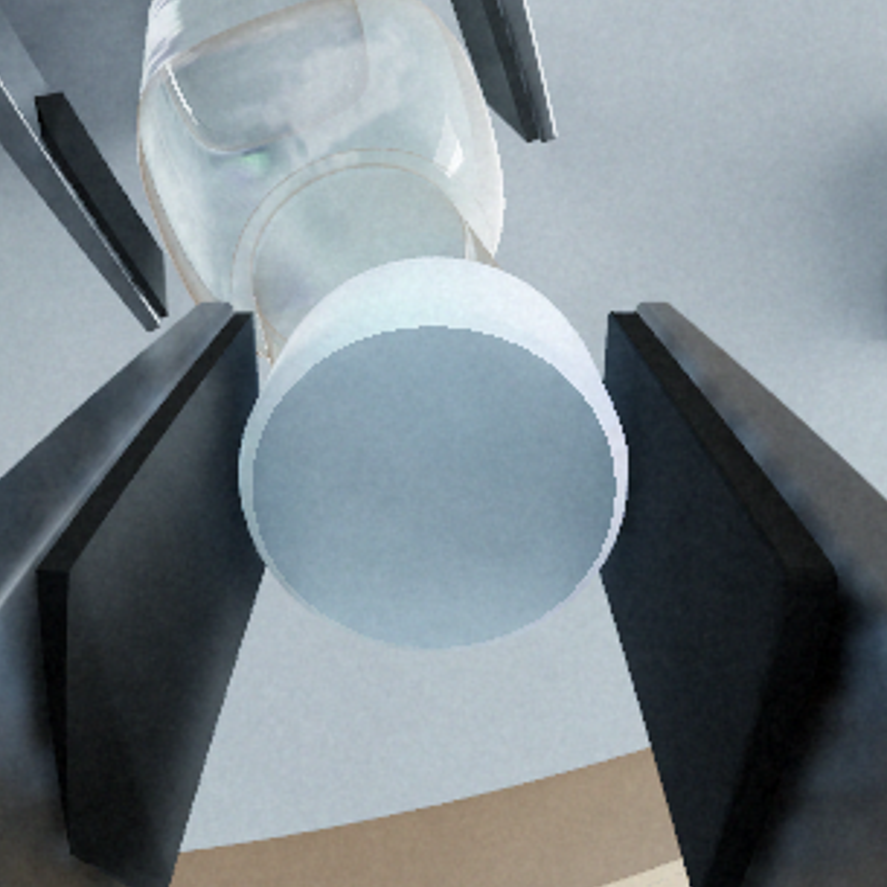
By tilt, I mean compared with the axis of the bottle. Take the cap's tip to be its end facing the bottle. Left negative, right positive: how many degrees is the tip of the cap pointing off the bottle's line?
10°
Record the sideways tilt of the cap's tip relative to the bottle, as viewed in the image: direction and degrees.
Right, 10°
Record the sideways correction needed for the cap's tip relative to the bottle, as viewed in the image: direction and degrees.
Left, 10°
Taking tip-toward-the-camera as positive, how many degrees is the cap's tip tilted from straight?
-21 degrees
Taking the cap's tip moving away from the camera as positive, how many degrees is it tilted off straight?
21°
